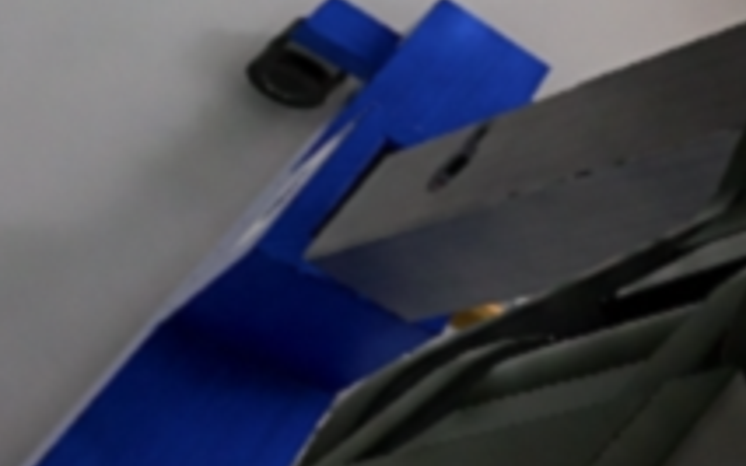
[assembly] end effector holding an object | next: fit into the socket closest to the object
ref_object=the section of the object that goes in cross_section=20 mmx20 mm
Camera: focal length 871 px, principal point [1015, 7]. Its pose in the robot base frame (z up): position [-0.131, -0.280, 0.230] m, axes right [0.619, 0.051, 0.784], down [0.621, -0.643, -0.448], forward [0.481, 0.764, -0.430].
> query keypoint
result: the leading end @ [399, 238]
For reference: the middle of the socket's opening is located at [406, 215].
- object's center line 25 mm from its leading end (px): [488, 212]
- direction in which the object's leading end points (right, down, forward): [-0.85, 0.27, 0.44]
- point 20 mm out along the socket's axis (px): [463, 175]
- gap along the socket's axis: 13.0 mm
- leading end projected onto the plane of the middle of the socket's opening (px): [362, 263]
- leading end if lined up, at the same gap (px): [442, 189]
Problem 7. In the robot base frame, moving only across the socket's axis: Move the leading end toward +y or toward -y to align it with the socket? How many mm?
+y, 10.7 mm
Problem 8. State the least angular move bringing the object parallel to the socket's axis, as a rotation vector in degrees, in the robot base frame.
[-7, -8, 0]
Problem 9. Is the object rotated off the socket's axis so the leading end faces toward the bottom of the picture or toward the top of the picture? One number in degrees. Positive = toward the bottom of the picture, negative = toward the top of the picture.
-7.4
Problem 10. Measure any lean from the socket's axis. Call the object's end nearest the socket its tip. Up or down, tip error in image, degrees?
Up 7.4°
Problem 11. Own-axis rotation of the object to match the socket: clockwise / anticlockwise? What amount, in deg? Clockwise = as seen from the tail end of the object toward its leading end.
anticlockwise, 1.2°
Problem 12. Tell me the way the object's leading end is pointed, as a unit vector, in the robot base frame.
[-0.15, 0.12, -0.98]
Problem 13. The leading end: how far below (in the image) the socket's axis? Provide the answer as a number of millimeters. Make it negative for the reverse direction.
10.6
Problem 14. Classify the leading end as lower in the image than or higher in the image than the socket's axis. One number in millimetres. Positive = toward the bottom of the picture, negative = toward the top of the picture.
10.6
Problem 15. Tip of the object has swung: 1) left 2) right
1
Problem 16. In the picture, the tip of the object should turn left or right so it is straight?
right
